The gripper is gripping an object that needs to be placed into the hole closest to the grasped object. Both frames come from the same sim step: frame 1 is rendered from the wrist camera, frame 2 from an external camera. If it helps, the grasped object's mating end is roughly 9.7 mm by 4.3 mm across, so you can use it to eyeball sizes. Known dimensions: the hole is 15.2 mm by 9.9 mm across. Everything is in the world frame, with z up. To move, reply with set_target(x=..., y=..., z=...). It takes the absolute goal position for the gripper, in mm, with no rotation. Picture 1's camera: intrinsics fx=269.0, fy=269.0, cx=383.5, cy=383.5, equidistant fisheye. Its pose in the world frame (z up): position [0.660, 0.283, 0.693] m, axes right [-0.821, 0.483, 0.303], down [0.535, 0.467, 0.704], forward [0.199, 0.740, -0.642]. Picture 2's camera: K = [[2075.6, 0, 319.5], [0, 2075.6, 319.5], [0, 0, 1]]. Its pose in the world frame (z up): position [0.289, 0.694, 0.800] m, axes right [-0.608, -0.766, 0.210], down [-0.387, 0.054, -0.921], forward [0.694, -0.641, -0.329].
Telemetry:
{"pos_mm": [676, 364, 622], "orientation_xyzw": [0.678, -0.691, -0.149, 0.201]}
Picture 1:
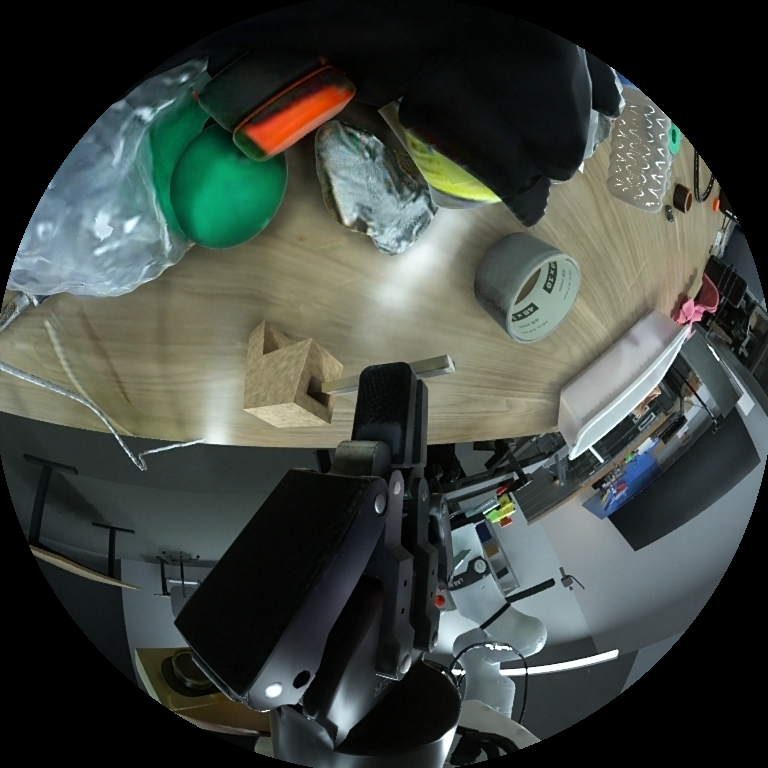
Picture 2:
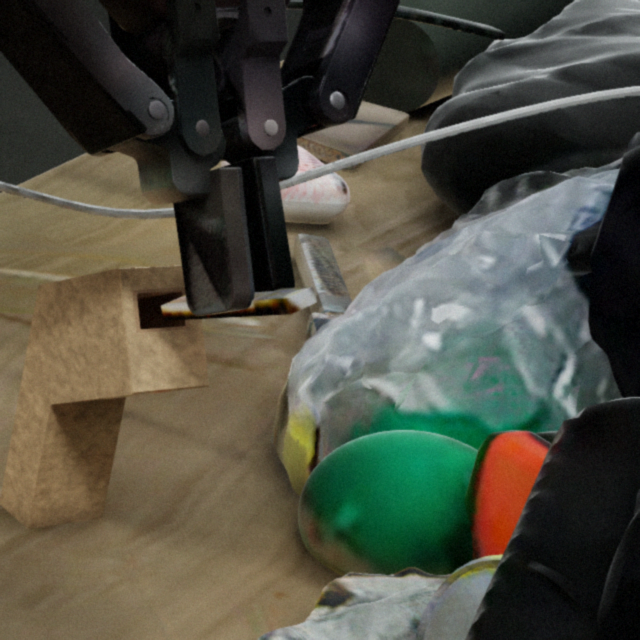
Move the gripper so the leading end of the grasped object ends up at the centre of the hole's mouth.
set_target(x=681, y=364, z=619)
